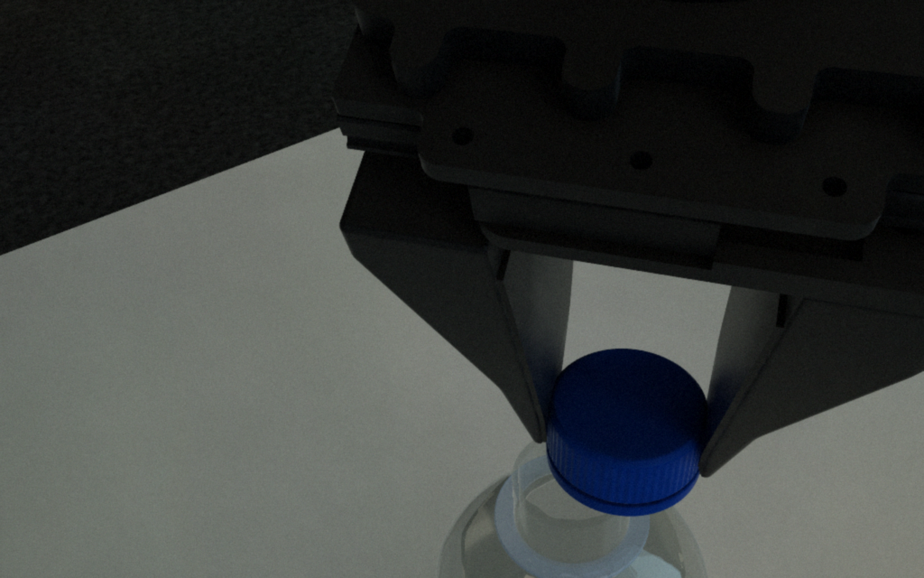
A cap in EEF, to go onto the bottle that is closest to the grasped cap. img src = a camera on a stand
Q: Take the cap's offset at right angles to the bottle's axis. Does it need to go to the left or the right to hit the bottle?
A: left
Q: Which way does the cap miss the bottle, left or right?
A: right
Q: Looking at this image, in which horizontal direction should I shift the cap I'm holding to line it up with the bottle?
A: To the left.
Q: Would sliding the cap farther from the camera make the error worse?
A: Yes
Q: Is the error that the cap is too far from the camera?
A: Yes
